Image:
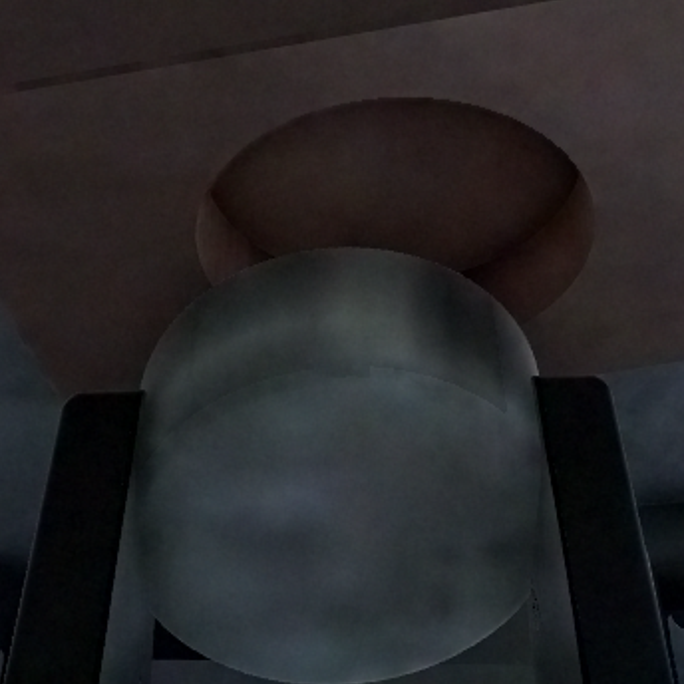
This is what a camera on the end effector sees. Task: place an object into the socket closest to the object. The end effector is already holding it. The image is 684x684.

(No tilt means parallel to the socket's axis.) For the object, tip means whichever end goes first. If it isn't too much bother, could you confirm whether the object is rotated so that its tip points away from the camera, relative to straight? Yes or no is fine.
Yes
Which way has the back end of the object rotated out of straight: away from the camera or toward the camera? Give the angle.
Toward the camera, 14°
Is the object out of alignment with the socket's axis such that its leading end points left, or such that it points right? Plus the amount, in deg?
Left, 1°
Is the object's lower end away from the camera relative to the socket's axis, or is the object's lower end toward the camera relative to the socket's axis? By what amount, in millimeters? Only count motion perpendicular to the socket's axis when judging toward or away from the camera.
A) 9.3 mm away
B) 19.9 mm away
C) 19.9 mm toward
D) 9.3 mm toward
A
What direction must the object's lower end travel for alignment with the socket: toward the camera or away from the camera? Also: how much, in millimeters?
Toward, 9.3 mm
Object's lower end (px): [342, 408]
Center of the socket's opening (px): [398, 238]
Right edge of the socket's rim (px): [595, 231]
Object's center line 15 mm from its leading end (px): [345, 528]
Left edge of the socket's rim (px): [196, 245]
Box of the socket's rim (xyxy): [195, 97, 595, 358]
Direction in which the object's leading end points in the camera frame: [-0.12, -0.49, 0.87]
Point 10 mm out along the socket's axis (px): [401, 323]
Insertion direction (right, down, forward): [-0.09, -0.68, 0.72]
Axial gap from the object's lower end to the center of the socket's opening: 12.3 mm
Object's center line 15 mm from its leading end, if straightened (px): [343, 555]
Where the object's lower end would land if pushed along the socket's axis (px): [341, 302]
